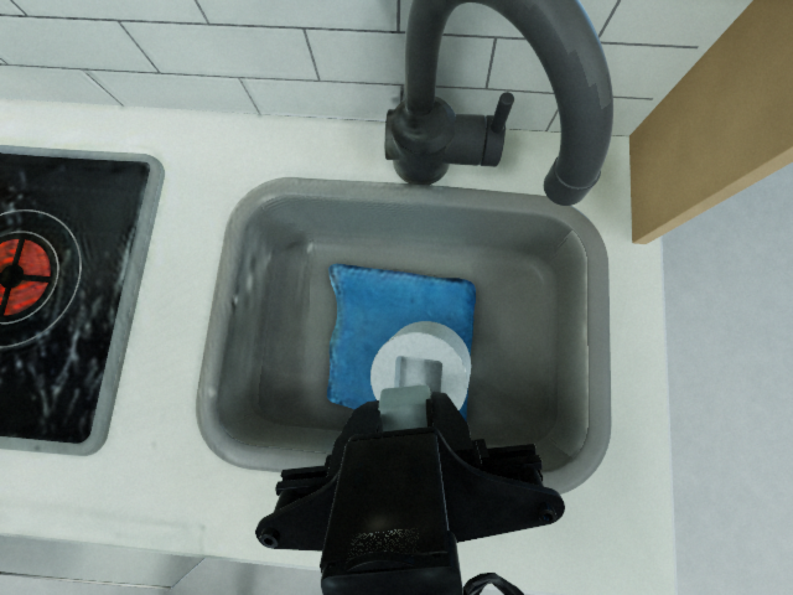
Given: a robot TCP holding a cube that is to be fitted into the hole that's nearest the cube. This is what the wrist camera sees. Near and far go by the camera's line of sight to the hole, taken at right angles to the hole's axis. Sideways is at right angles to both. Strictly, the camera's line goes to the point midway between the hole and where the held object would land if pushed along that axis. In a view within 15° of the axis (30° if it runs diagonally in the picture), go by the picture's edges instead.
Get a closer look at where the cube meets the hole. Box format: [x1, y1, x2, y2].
[340, 320, 470, 450]
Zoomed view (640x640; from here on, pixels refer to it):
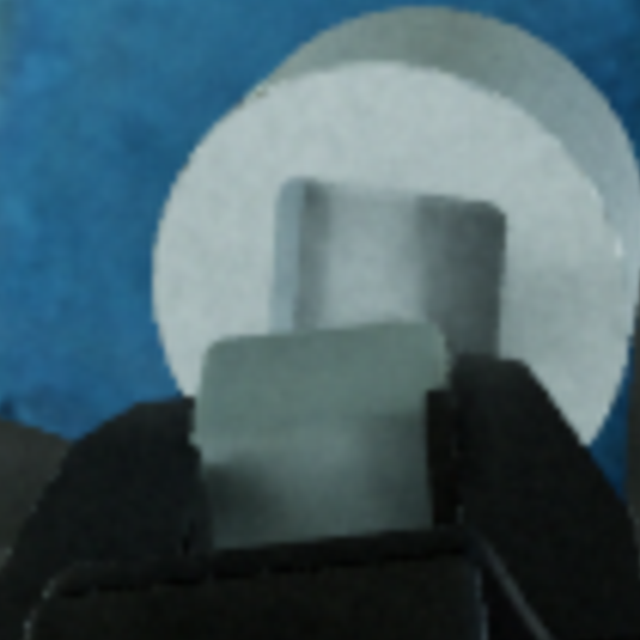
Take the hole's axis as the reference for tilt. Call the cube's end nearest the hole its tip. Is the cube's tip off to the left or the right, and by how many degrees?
The left, 11°
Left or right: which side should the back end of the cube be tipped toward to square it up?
Left
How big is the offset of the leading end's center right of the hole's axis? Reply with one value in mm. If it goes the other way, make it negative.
2
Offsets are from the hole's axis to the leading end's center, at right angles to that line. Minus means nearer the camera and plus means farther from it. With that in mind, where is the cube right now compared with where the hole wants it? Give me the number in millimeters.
+3 mm
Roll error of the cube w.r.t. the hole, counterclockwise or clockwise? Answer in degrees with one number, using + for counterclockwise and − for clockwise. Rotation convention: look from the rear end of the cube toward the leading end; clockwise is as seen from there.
10
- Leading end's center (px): (334, 433)
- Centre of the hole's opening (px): (384, 301)
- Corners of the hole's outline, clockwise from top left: (278, 174), (509, 204), (491, 429), (264, 394)
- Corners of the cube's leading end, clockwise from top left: (203, 334), (440, 311), (463, 531), (231, 552)
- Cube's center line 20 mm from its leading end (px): (332, 529)
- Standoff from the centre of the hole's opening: 30 mm
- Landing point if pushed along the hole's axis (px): (387, 332)
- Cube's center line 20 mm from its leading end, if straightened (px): (290, 517)
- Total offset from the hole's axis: 4 mm
